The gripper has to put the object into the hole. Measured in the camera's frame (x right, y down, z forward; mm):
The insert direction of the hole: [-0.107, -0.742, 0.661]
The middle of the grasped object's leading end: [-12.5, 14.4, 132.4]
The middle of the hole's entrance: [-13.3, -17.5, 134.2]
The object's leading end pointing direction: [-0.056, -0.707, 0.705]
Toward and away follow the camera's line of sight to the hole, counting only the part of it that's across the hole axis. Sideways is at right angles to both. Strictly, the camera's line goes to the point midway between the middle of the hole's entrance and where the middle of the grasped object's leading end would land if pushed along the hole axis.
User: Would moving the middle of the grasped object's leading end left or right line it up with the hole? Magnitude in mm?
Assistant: Right, 1 mm
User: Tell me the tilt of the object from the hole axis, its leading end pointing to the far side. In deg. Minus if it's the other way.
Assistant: 3
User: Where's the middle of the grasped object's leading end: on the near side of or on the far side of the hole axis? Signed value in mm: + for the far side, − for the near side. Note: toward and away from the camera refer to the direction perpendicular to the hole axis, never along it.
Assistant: 20
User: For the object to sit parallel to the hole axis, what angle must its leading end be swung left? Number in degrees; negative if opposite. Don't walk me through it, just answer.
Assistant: 3
